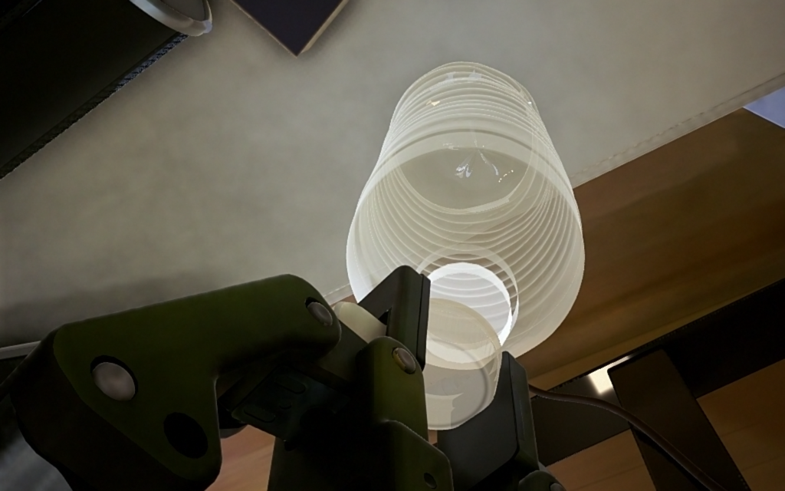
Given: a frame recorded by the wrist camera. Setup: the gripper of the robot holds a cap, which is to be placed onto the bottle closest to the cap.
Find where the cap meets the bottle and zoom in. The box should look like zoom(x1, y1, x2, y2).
zoom(310, 200, 530, 420)
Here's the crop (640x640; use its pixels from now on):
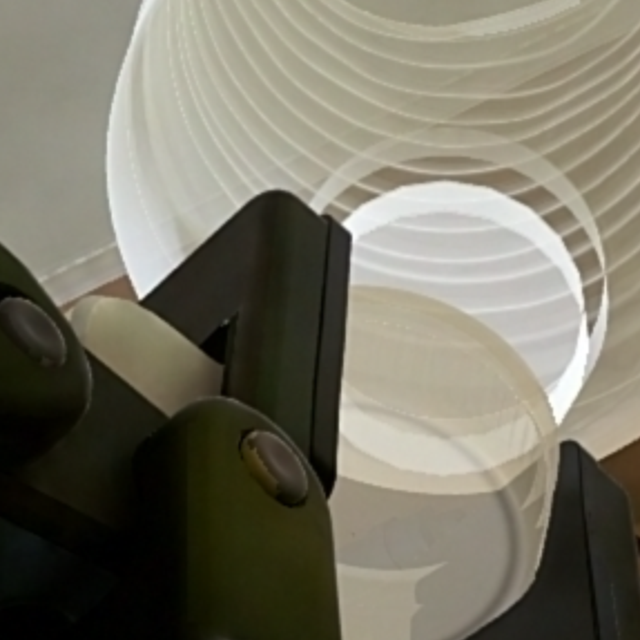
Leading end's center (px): x=373, y=438
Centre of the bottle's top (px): x=443, y=345
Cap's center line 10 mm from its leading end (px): x=355, y=522
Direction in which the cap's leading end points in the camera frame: [0.17, -0.51, 0.85]
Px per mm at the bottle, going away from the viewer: 12.2
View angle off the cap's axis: 38°
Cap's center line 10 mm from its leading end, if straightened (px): x=368, y=498
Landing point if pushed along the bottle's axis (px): x=375, y=410

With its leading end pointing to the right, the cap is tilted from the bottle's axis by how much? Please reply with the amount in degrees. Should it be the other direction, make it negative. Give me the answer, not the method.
5

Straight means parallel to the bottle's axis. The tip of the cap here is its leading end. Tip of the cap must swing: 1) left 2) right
1

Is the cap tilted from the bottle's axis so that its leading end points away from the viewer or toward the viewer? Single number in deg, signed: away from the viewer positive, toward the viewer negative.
-12

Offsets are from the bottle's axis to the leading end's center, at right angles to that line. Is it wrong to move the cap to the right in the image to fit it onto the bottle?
No

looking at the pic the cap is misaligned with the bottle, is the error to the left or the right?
to the left

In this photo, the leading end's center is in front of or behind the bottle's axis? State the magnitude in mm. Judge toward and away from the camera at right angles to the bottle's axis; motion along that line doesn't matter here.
Behind, 6 mm

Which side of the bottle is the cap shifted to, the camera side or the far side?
The far side, 6 mm.
